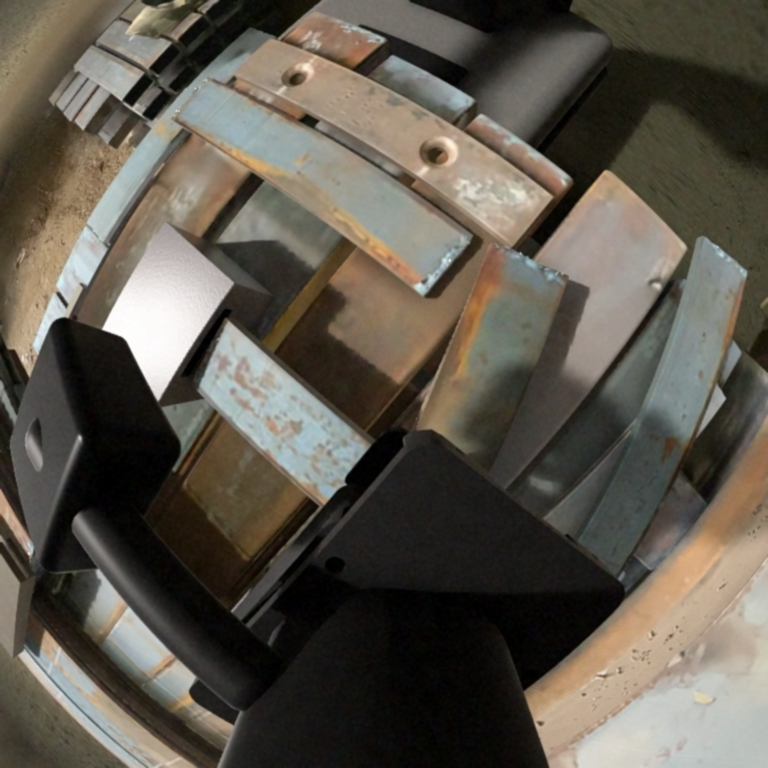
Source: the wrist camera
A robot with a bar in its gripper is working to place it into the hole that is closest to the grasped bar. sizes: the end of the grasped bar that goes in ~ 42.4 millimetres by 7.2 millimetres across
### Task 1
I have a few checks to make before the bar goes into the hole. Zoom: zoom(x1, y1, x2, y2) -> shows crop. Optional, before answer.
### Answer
zoom(130, 260, 360, 490)
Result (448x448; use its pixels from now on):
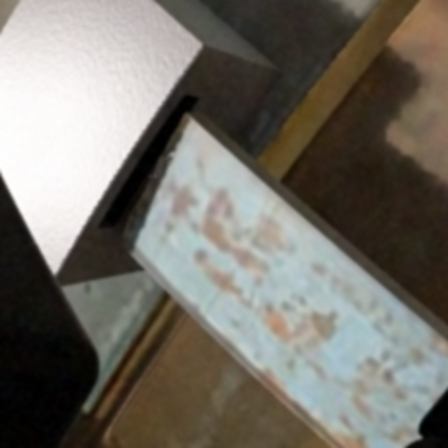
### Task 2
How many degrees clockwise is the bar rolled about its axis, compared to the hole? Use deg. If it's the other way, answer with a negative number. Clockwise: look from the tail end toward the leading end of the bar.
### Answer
-8.6
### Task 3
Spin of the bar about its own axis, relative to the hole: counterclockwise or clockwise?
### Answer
Counterclockwise
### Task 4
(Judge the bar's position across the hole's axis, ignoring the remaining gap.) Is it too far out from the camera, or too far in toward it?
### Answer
Too far out from the camera, 4 mm.
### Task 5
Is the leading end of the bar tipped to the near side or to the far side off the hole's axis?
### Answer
Far side
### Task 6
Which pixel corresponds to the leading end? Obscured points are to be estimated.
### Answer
[155, 176]
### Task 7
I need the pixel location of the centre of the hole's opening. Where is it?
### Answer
[145, 163]
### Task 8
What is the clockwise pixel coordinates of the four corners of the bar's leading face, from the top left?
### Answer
[181, 109], [198, 109], [132, 236], [115, 240]
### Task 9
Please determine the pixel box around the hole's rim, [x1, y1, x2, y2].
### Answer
[97, 95, 199, 228]
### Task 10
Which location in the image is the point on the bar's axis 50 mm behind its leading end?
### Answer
[286, 300]
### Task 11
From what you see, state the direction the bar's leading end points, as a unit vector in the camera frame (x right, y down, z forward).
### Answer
[-0.77, -0.63, 0.12]
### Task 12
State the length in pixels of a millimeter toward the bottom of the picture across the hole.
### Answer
3.8
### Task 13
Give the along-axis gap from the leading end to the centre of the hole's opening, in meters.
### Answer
0.003 m
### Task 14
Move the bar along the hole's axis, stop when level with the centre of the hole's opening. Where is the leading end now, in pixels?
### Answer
[148, 170]
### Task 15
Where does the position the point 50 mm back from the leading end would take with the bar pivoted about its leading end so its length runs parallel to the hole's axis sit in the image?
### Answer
[288, 303]
